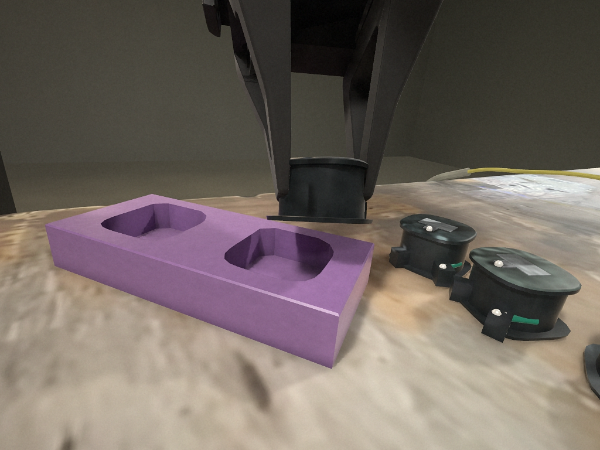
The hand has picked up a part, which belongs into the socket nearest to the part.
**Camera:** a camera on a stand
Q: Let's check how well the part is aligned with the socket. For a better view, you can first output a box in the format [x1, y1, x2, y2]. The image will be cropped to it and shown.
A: [180, 30, 480, 330]
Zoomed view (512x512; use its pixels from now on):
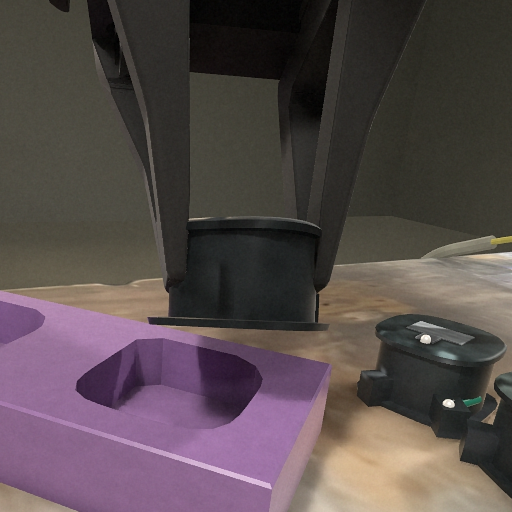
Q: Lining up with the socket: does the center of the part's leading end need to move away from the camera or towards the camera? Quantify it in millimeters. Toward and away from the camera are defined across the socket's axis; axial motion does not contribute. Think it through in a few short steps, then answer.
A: Leading end at [243, 327], socket at [176, 377]
Gap along the axis ≈ 12.9 mm
Pushed straight in, it lands at [237, 379]
Its miss has a component of 2.5 px away from the camera
Scale that way ≈ 1.93 px/mm
Offset = 2.5 / 1.93 = 1.3 mm
Answer: towards, 1.3 mm
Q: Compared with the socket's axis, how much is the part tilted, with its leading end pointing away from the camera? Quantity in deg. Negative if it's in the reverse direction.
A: -20
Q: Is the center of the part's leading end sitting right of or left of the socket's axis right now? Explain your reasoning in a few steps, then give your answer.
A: Leading end at [243, 327], socket at [176, 377]
Gap along the axis ≈ 12.9 mm
Pushed straight in, it lands at [237, 379]
Its miss has a component of 61.6 px right
Scale that way ≈ 4.38 px/mm
Offset = 61.6 / 4.38 = 14.1 mm
Answer: right
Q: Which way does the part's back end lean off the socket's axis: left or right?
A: left
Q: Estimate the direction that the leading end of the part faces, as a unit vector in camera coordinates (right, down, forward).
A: [-0.04, 1.00, 0.03]
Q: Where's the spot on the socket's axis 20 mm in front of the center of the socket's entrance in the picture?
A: [181, 293]
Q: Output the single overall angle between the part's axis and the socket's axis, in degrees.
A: 20°
